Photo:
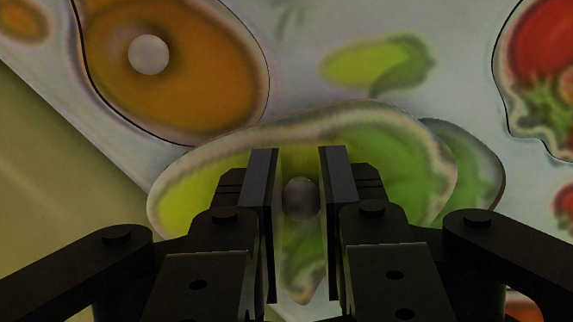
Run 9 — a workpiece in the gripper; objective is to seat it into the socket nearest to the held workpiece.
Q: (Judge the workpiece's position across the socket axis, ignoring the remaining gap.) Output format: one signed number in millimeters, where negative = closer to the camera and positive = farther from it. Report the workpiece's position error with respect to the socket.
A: -15.3
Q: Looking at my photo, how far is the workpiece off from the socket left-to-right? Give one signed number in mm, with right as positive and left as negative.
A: -18.5 mm
